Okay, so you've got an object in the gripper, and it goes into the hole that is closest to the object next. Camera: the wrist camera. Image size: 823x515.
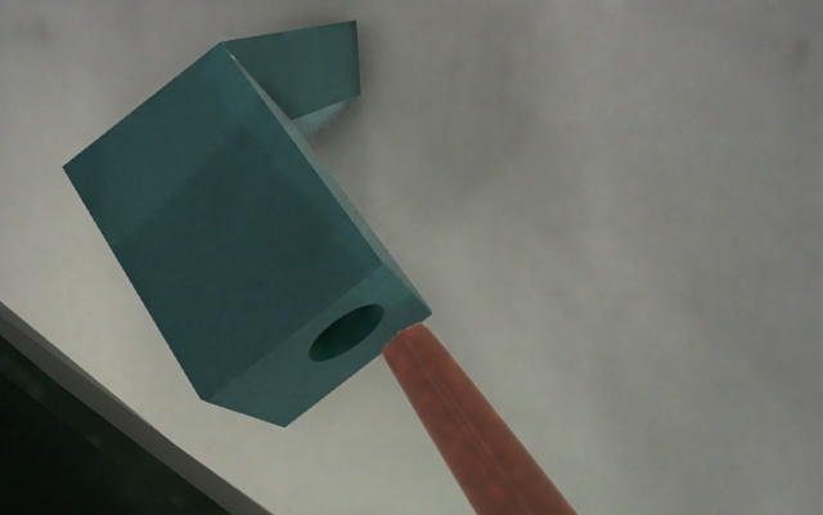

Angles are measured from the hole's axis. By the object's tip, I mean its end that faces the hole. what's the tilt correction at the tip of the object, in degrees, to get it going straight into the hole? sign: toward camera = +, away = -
-8.9°
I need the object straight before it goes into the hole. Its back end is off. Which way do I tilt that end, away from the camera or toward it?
Toward the camera.
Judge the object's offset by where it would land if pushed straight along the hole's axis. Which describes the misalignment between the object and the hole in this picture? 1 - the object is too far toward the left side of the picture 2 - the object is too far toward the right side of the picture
2
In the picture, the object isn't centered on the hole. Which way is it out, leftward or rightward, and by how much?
Rightward, 5.4 mm
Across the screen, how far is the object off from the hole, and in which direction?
5.4 mm to the right
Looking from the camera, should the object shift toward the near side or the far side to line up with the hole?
Far side
